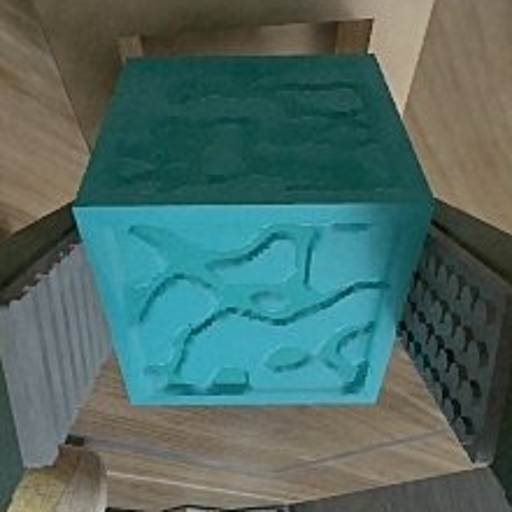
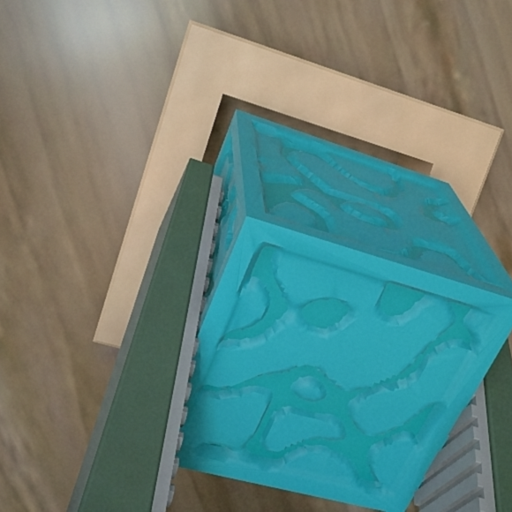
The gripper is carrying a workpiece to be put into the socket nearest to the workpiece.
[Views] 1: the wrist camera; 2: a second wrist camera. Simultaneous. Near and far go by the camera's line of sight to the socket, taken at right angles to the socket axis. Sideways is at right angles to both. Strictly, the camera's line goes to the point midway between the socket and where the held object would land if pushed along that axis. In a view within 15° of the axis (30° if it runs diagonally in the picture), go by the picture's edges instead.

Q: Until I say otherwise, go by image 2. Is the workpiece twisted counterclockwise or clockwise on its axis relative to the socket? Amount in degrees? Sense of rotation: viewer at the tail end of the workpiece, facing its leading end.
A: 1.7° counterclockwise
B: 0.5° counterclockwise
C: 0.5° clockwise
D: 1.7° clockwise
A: D
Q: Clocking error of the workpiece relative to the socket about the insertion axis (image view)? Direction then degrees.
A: CW 1.7 deg
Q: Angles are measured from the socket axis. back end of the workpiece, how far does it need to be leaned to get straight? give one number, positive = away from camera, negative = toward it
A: -12.1°
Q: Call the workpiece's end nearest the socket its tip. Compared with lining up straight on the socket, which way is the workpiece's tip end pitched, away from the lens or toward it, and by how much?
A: Toward the lens, 12.1°
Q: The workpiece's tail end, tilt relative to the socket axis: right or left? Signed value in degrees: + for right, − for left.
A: -7.2
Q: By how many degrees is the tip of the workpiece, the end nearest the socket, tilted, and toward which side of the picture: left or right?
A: 7.2° to the right
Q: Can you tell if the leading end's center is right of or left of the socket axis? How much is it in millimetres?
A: Right, 0.4 mm
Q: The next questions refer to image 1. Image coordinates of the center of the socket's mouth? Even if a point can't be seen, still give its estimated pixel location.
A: [248, 128]
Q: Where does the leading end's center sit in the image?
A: [250, 163]
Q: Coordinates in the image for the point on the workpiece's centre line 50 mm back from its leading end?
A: [253, 324]
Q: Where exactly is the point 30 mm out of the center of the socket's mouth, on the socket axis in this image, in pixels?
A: [258, 225]
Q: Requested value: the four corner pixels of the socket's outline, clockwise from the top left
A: [115, 37], [374, 18], [341, 192], [159, 206]
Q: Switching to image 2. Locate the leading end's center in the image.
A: [303, 245]
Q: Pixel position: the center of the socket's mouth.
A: [295, 234]
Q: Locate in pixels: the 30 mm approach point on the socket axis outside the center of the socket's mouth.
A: [313, 268]
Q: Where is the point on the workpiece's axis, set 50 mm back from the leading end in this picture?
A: [333, 383]
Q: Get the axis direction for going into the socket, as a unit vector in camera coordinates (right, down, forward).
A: [-0.15, -0.22, 0.96]
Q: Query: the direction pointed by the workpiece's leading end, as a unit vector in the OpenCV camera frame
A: [-0.12, -0.45, 0.88]
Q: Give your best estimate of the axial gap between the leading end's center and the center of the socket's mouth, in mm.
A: 11.3 mm
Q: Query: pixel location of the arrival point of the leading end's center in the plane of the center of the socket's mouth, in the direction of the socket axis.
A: [297, 233]
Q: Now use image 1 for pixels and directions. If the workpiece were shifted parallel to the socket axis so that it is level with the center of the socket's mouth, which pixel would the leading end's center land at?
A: [247, 129]
